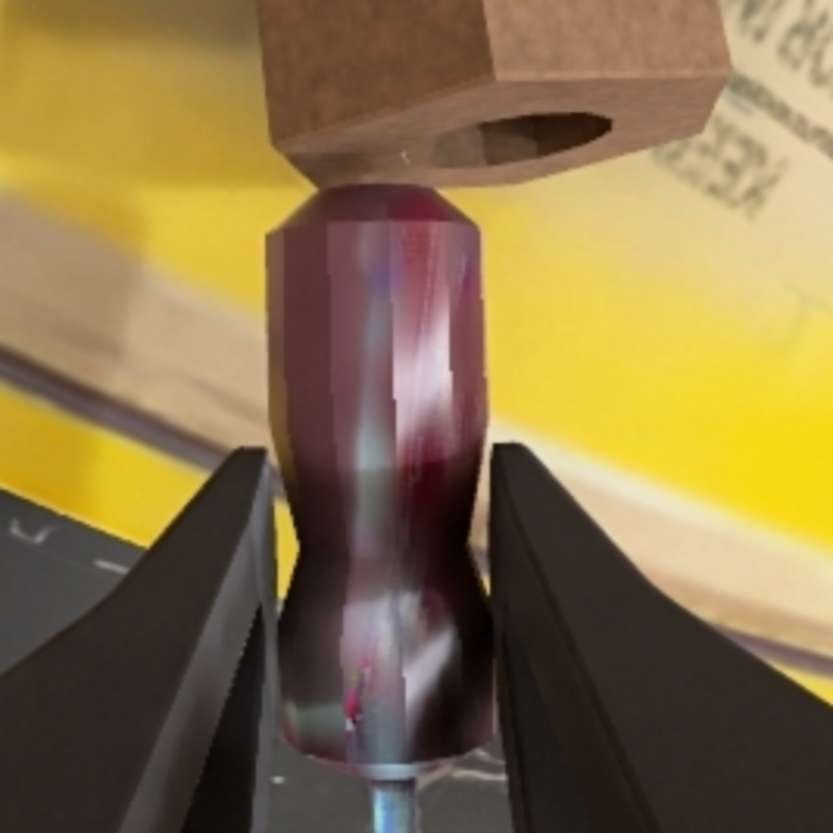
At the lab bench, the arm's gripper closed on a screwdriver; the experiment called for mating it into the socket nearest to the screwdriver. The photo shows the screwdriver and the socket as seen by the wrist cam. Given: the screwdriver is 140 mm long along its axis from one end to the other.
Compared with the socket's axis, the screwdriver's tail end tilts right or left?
left

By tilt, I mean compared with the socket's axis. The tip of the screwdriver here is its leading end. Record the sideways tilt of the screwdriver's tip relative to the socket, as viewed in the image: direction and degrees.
Right, 6°

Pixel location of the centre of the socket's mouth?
[508, 142]

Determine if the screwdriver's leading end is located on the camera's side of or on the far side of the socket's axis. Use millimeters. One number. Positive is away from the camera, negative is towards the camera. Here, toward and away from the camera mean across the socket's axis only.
-3.3

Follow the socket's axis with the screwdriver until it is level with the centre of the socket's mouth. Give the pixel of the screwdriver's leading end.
[368, 155]

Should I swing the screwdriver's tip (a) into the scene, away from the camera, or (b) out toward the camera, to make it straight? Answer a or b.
a

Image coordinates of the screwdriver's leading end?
[373, 192]

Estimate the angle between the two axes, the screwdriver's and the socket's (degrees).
6
